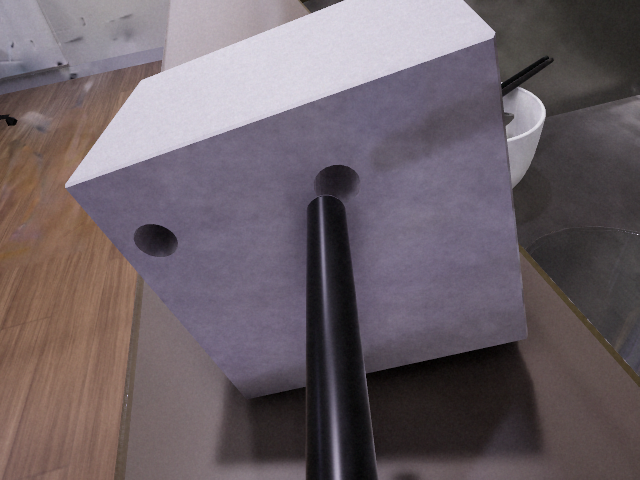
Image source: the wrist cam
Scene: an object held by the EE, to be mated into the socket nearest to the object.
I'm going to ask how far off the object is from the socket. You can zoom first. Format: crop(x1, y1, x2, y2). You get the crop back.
crop(170, 90, 520, 440)
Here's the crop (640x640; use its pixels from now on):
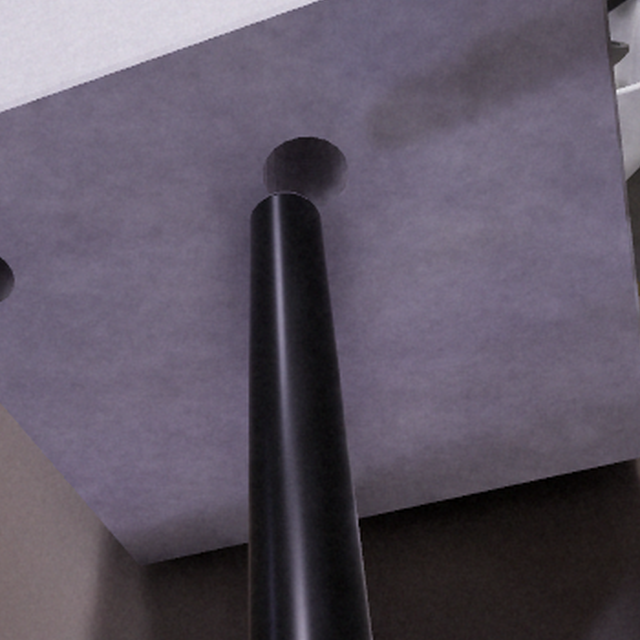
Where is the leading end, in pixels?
(284, 213)
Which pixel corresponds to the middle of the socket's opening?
(305, 174)
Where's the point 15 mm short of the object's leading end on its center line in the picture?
(295, 395)
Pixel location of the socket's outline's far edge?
(307, 209)
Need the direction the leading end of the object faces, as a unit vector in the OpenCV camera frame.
[-0.03, -0.68, 0.74]
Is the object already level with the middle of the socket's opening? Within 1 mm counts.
No
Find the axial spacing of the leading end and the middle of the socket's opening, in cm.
0.44
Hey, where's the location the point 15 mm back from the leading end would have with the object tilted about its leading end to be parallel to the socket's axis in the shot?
(291, 387)
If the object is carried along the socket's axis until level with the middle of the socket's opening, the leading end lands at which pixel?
(282, 174)
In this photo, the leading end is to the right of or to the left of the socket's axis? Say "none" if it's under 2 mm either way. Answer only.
none
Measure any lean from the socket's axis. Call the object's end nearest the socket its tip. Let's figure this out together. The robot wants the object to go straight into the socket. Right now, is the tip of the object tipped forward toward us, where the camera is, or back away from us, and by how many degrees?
Forward toward us, 2.6 degrees.
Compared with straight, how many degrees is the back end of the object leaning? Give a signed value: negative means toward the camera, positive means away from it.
+2.6°
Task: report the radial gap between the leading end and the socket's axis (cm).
0.16
